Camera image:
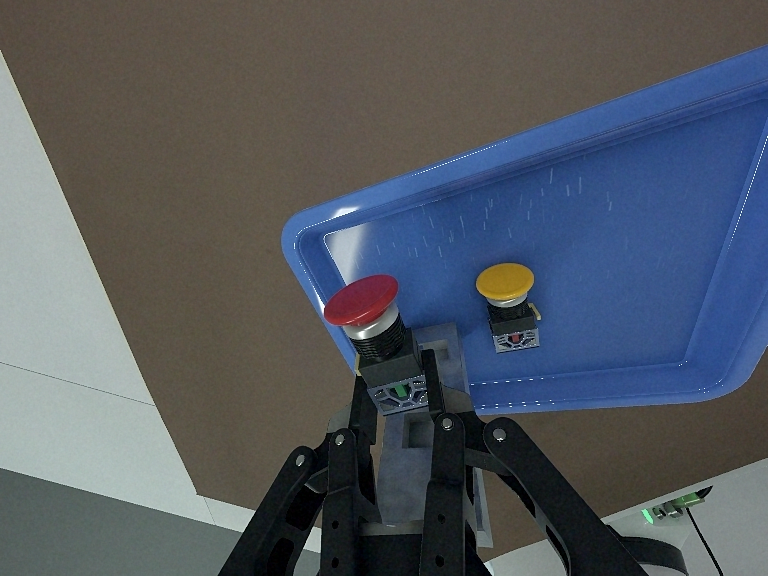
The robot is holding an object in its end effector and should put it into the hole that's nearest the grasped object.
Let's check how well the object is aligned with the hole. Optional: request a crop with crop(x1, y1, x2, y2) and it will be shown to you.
crop(210, 300, 450, 540)
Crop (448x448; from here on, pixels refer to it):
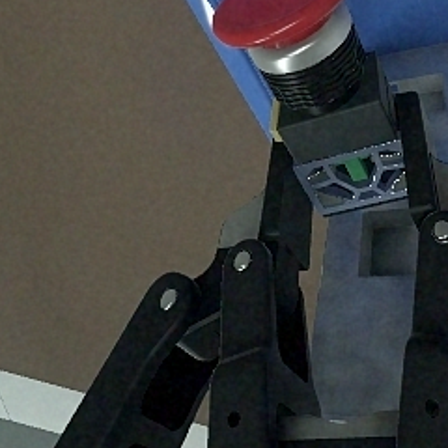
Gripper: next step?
Tilt the object's rear end 3° toward the viewer, pivoting on its leading end. Twist it 8° clockwise, as seen from its rear end. Move the object 2.8 mm toward the viewer. Then push it straight in.
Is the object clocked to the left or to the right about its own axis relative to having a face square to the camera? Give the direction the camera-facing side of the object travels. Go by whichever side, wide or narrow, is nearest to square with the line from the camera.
Left
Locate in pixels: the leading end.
(373, 178)
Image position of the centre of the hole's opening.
(407, 239)
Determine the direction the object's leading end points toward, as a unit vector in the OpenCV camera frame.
[0.37, 0.83, 0.42]
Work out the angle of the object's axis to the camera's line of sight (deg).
42
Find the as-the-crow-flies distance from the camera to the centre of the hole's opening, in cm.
19.5 cm
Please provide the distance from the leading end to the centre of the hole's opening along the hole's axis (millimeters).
33.1
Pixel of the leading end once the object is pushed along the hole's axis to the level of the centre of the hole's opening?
(403, 233)
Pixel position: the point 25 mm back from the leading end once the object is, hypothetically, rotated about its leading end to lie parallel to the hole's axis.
(346, 128)
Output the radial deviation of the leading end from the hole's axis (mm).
2.8
